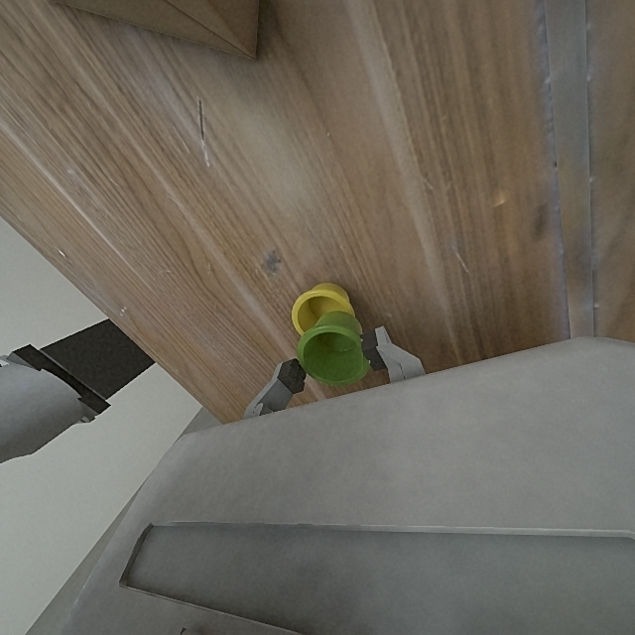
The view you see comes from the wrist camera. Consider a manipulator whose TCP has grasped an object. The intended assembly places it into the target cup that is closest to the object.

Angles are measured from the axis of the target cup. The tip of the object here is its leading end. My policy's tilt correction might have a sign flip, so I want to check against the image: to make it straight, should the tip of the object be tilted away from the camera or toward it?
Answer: The tip should be tilted toward the camera.
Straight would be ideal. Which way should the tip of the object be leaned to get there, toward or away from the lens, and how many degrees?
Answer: Toward the lens, 3°
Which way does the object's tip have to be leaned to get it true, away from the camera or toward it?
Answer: Toward
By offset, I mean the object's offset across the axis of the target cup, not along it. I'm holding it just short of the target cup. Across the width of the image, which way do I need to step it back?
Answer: To the left.
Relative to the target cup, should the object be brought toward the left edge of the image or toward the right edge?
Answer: It should be brought toward the left edge.
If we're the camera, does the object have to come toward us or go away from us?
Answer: toward us
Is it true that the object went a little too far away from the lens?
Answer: Yes
